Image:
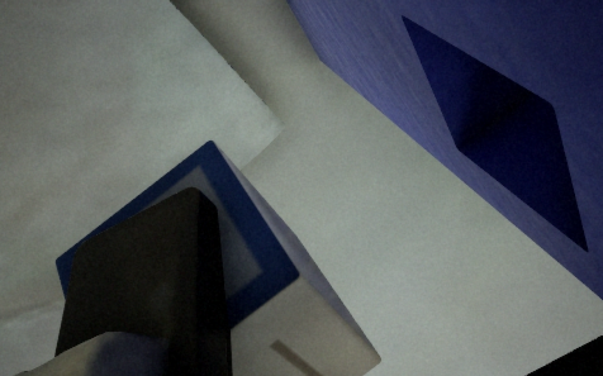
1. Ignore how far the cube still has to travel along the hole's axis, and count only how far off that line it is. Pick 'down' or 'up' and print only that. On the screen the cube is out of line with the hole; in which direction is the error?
up
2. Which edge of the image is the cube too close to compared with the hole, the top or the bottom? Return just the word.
top
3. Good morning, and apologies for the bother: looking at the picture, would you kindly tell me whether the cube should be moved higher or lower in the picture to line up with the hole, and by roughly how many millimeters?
Lower, by 3.5 mm
